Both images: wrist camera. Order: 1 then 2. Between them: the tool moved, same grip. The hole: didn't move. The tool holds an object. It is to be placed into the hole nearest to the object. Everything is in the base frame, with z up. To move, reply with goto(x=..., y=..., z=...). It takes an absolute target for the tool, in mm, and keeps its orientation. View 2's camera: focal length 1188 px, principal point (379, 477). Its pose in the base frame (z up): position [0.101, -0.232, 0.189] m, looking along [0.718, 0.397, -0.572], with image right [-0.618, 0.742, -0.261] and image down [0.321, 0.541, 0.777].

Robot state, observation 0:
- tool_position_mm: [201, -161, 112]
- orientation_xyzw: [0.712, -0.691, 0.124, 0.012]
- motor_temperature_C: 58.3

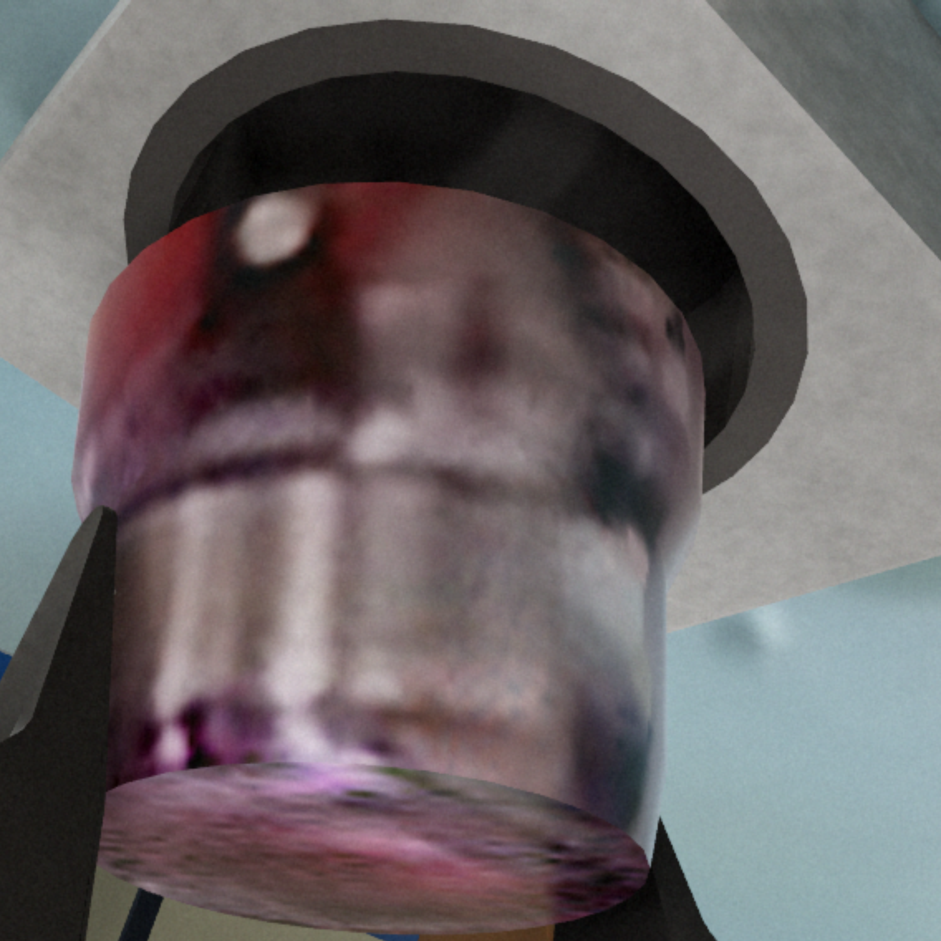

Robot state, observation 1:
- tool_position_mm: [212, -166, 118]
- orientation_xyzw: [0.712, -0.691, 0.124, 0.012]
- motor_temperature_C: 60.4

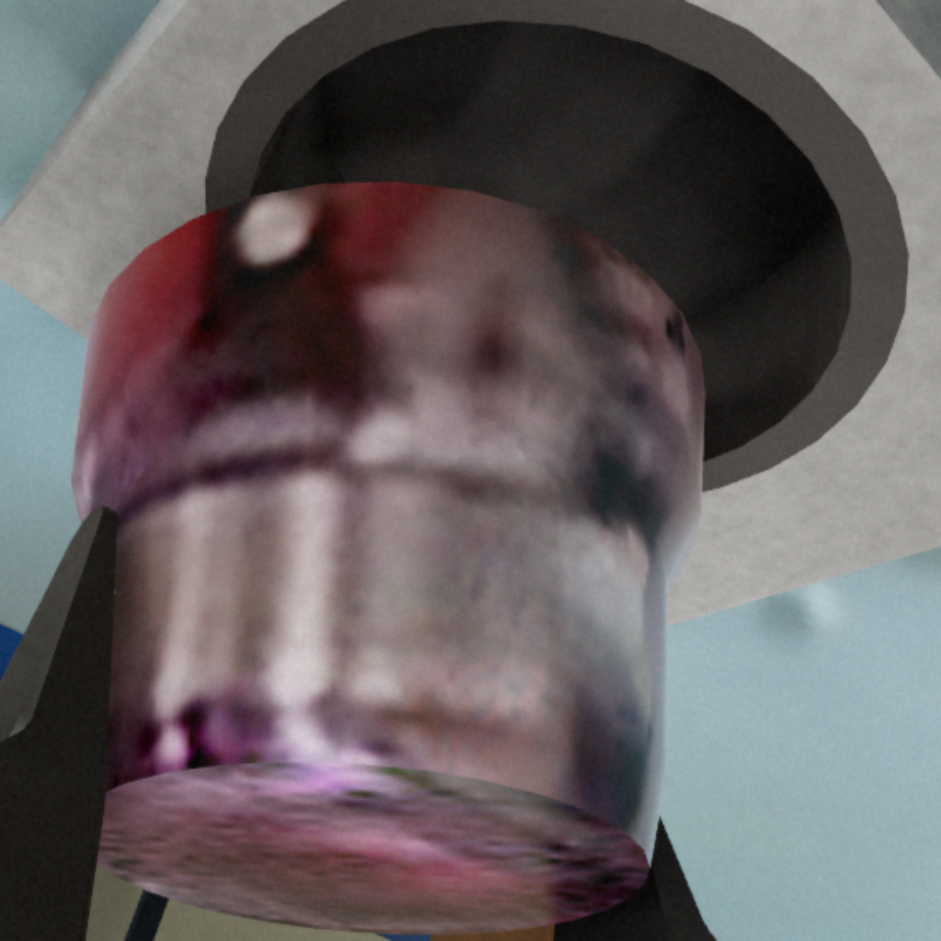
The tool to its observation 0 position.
goto(x=201, y=-161, z=112)

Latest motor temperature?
60.4 C

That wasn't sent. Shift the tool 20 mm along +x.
goto(x=232, y=-166, z=118)
